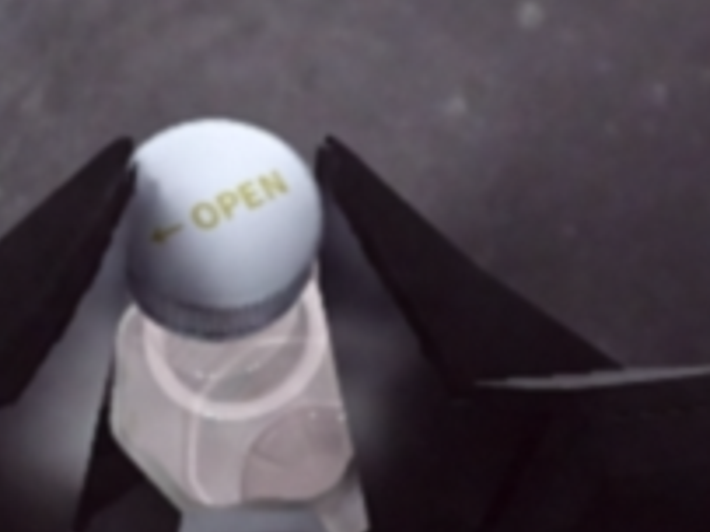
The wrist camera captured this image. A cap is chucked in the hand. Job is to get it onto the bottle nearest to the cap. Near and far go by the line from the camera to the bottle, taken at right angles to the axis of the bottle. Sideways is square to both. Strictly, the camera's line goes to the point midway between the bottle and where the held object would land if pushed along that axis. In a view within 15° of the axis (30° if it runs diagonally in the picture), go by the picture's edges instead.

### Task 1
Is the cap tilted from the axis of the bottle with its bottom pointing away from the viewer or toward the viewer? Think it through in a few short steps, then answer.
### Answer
Bottom at (214, 250)
10 mm back along its center line: (216, 223)
If it were straight, that would be at (200, 221)
The difference has a component of 8.1 px toward the viewer
At about 6.1 px/mm, that's 8.1 / 6.1 = 1.3 mm
Its rear end leans asin(1.3 / 10) = 7° that way, so its bottom points away from the viewer
Answer: Away
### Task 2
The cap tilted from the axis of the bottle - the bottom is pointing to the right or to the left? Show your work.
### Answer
Bottom at (214, 250)
10 mm back along its center line: (216, 223)
If it were straight, that would be at (200, 221)
The difference has a component of 13.4 px to the right
At about 7.03 px/mm, that's 13.4 / 7.03 = 1.9 mm
Its rear end leans asin(1.9 / 10) = 11° that way, so its bottom points to the left
Answer: Left
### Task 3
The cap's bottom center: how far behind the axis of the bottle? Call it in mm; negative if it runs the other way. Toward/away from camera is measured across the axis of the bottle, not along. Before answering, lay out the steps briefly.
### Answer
Bottom at (214, 250), bottle at (219, 301)
Gap along the axis ≈ 3.7 mm
Pushed straight on, it lands at (219, 259)
Its miss has a component of 36.9 px away from the viewer
Scale that way ≈ 5.79 px/mm
Offset = 36.9 / 5.79 = 6.4 mm
Answer: 6.4
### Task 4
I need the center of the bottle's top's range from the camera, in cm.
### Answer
12.6 cm
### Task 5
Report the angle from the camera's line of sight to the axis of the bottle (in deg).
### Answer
24°
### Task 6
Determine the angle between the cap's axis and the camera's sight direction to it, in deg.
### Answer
23°
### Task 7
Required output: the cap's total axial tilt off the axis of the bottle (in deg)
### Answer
13°
